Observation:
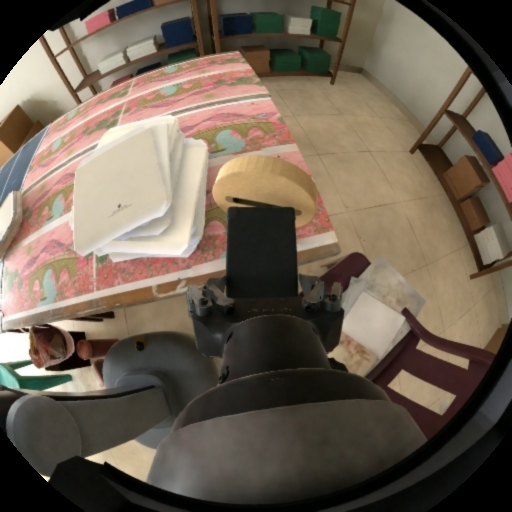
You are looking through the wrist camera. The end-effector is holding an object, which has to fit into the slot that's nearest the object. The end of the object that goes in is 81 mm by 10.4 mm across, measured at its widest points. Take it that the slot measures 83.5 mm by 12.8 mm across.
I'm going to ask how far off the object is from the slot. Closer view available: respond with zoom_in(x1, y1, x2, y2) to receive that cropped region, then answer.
zoom_in(170, 120, 380, 330)
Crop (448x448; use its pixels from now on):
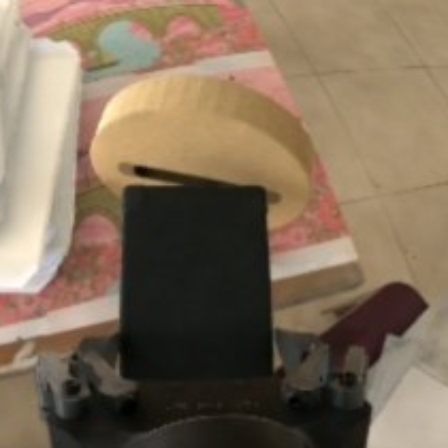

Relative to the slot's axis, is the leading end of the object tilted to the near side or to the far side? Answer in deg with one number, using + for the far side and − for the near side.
-3

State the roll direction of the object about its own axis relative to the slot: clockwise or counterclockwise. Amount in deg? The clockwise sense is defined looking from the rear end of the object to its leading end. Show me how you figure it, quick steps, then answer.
Across its leading end, its midline runs from [124, 185] to [263, 186]
Matched to the slot, that would run from [124, 186] to [263, 186]
So it's rolled about 1° clockwise
Answer: Clockwise, 1°

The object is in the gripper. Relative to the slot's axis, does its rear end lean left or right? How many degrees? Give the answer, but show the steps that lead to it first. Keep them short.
Leading end at [194, 185]
50 mm back along its center line: [195, 271]
If it were straight, that would be at [174, 267]
The difference has a component of 21.8 px right
At about 1.92 px/mm, that's 21.8 / 1.92 = 11.4 mm
Its rear end leans asin(11.4 / 50) = 13° that way, so its leading end points left
Answer: Right, 13°

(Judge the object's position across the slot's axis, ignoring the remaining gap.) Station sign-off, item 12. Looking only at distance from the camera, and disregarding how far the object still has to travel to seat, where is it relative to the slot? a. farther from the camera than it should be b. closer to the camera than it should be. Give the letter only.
b

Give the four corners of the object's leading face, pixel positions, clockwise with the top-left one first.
[124, 182], [264, 183], [262, 189], [125, 188]

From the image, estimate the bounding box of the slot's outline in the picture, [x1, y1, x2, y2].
[132, 164, 266, 201]

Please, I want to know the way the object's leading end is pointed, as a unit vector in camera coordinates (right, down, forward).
[-0.01, -0.98, 0.22]

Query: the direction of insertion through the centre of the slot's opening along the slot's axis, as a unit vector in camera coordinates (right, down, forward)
[0.22, -0.93, 0.28]

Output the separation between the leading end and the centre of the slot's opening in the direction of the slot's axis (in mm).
15.3 mm

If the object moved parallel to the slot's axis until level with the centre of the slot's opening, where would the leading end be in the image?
[200, 163]
